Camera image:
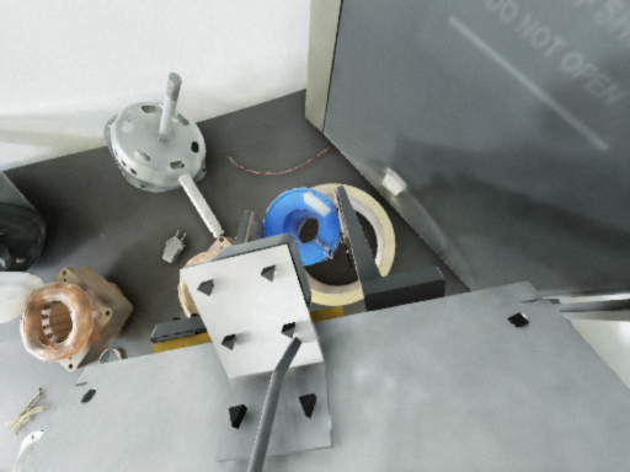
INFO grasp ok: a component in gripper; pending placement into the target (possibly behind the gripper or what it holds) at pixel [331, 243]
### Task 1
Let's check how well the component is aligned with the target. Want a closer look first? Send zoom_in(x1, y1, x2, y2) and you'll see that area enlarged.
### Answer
zoom_in(140, 130, 400, 390)
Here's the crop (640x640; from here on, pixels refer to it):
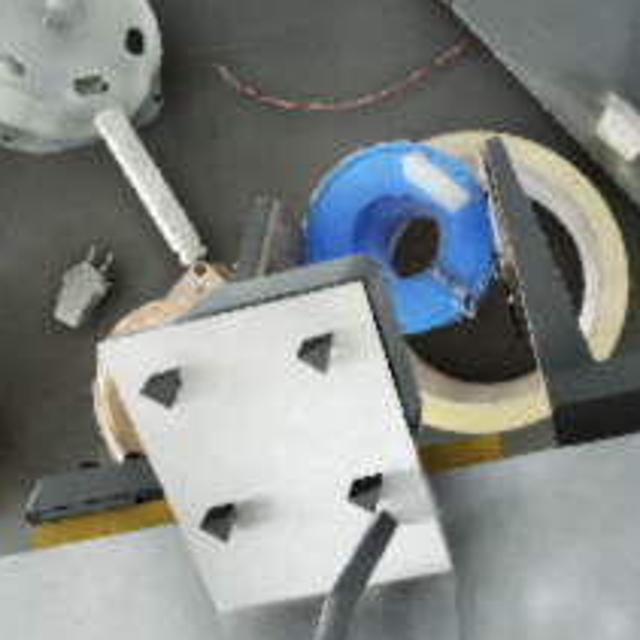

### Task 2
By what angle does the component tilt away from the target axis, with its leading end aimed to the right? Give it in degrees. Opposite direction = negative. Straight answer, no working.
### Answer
-1

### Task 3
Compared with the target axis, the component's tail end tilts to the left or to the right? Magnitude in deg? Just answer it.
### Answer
1° right

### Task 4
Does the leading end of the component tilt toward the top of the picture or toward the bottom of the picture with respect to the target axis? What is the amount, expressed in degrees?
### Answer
1° down

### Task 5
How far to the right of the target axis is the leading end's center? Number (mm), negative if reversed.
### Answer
-15.7

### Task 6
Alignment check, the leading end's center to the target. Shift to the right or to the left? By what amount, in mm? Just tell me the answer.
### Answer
15.7 mm right

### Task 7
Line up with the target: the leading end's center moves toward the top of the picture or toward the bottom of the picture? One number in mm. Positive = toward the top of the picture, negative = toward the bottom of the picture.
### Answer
-9.1

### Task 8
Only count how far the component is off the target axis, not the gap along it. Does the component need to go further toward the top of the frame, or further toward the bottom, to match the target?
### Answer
Further toward the bottom
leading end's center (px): (423, 252)
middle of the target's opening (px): (471, 279)
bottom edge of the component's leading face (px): (422, 328)
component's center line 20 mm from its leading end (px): (412, 246)
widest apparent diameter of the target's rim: 247 px
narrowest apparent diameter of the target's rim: 244 px
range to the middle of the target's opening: 20.0 cm

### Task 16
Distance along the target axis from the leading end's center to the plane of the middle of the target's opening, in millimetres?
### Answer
Unclear from nearly end-on: probably 0 to 5 mm. A side view would help.
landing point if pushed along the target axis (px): (423, 252)
